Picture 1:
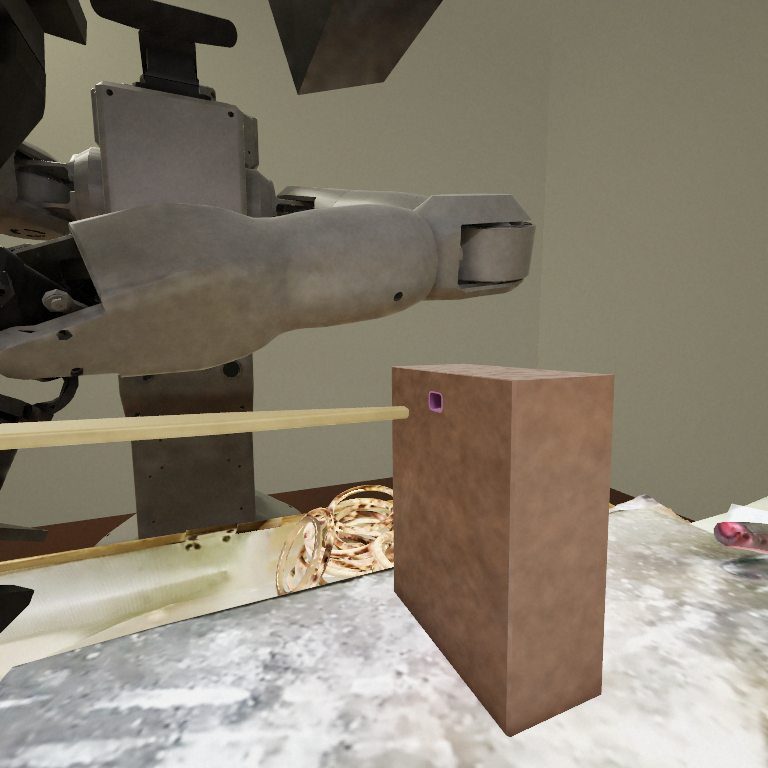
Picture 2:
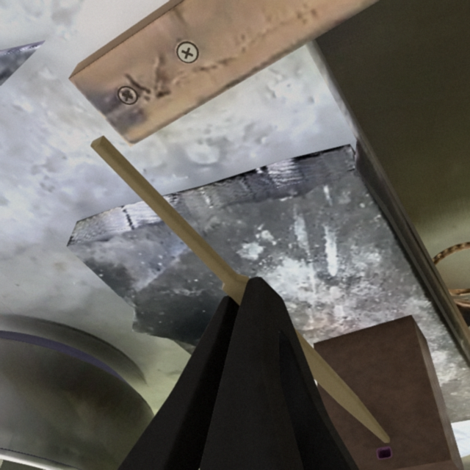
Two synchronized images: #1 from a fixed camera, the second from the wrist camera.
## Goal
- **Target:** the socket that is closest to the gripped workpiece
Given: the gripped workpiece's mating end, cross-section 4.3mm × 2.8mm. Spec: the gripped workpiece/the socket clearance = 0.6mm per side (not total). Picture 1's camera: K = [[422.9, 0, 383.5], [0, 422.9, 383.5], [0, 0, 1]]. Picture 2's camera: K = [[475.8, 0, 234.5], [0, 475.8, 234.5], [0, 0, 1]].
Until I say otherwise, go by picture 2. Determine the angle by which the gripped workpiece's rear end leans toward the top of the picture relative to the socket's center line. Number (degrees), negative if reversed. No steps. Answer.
-1

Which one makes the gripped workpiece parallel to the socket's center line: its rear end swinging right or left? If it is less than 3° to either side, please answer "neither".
neither

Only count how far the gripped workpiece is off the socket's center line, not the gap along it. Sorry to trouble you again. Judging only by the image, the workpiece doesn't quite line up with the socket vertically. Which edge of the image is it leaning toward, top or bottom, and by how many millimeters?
Top, 2.5 mm

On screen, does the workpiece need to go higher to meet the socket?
No
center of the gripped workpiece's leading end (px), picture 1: [406, 412]
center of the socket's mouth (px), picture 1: [435, 401]
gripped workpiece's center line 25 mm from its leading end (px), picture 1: [303, 418]
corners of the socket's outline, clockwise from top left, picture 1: [429, 392], [441, 394], [441, 411], [429, 408]
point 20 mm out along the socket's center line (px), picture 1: [356, 407]
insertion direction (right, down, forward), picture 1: [0.92, -0.05, 0.39]
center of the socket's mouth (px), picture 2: [384, 452]
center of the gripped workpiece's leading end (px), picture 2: [386, 439]
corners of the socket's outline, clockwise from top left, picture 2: [377, 449], [389, 446], [391, 456], [378, 458]
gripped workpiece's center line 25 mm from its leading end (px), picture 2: [365, 417]
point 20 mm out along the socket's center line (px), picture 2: [366, 435]
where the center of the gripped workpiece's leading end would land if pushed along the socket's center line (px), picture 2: [391, 444]
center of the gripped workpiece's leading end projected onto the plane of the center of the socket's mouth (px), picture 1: [427, 410]
